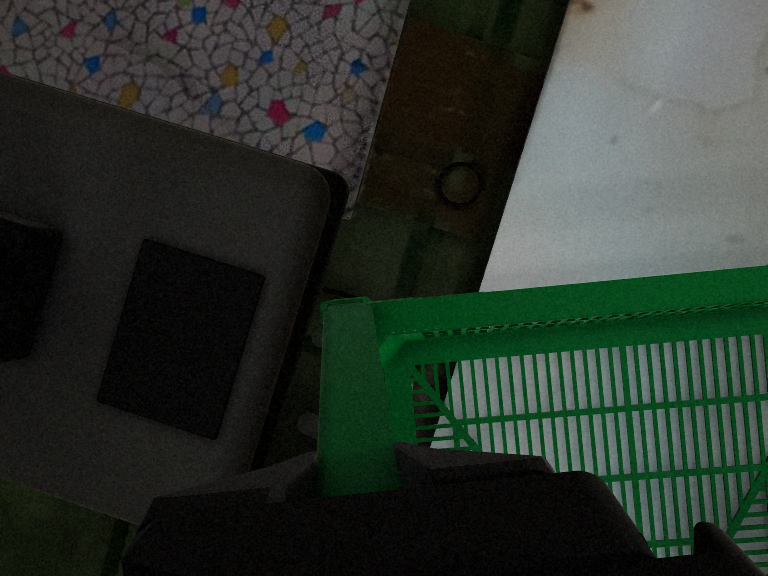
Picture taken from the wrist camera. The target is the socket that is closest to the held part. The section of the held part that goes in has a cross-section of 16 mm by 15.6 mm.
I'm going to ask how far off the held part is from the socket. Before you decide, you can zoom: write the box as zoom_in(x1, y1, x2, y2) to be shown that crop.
zoom_in(290, 290, 400, 400)
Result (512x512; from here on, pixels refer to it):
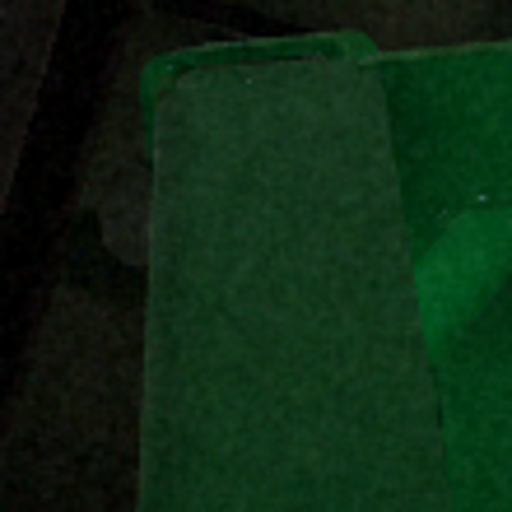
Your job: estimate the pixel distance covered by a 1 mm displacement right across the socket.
11.2
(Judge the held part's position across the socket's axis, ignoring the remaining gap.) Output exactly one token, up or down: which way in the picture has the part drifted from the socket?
up
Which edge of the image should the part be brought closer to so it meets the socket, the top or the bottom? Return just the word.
bottom
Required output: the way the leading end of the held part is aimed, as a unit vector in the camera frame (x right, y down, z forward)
[-0.06, -0.25, 0.97]
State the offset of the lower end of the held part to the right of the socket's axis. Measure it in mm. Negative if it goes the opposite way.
2.4
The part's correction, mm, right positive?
-2.4 mm
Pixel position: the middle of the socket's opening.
(252, 152)
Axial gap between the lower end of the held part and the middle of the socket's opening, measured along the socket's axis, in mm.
Can't tell exactly when looking along the axis: probably 0 to 23 mm. A look from the side would settle it.
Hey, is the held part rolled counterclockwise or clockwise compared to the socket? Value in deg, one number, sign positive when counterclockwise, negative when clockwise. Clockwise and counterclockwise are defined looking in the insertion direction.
-2
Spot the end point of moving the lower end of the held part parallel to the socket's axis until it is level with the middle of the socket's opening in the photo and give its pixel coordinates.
(279, 145)
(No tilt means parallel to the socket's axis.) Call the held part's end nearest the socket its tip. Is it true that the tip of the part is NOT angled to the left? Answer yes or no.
no
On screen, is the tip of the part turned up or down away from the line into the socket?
up
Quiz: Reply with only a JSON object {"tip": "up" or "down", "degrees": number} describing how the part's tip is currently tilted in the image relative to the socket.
{"tip": "up", "degrees": 13}
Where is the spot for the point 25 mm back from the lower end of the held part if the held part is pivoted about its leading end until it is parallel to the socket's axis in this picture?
(234, 168)
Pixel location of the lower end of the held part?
(272, 148)
